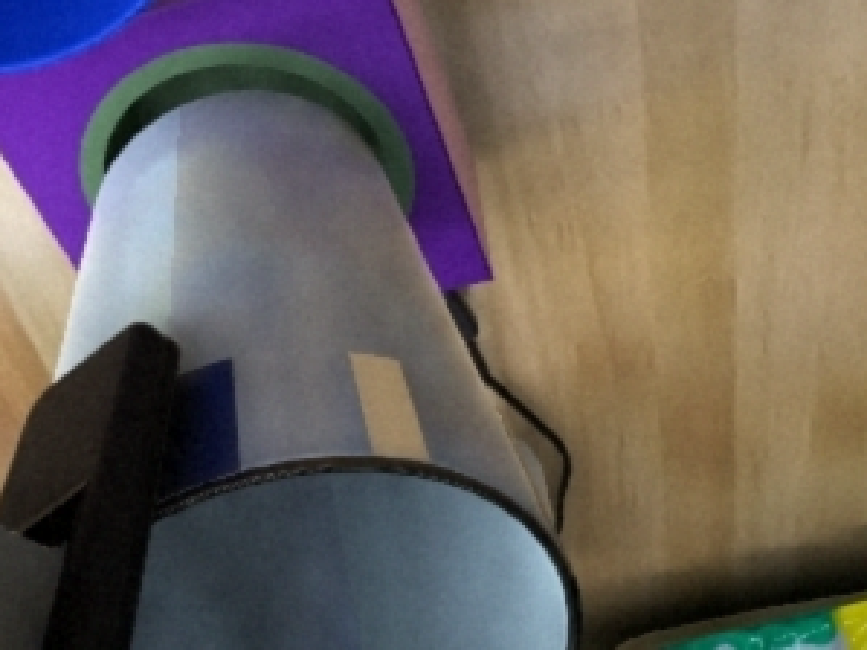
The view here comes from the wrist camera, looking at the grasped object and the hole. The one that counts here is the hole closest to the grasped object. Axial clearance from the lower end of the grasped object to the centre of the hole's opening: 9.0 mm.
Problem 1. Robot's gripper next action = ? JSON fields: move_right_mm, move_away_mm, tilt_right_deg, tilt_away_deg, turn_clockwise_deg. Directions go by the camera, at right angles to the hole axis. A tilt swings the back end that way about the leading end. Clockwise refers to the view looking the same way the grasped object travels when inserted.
{"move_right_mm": -0.6, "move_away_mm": -0.7, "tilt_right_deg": -10, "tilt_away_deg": 12, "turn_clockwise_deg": 0}
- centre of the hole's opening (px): [247, 184]
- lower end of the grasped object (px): [244, 214]
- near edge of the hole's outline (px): [269, 67]
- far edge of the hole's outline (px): [228, 285]
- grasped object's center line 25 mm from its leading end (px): [252, 287]
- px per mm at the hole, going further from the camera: 3.3
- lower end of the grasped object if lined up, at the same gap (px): [242, 212]
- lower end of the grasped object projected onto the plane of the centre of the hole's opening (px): [249, 187]
